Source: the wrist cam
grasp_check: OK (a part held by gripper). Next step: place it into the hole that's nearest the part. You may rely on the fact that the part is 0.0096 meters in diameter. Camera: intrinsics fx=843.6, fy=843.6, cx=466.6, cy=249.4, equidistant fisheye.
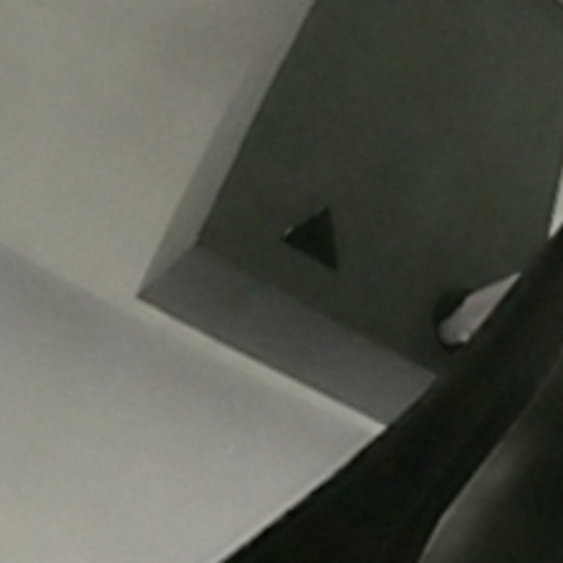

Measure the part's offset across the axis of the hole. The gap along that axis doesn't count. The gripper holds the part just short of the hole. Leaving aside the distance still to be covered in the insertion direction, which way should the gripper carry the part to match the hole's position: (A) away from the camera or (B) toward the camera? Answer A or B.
A
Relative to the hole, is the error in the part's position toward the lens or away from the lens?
Toward the lens
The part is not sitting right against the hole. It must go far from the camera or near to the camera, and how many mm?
Far from the camera, by 5.9 mm.
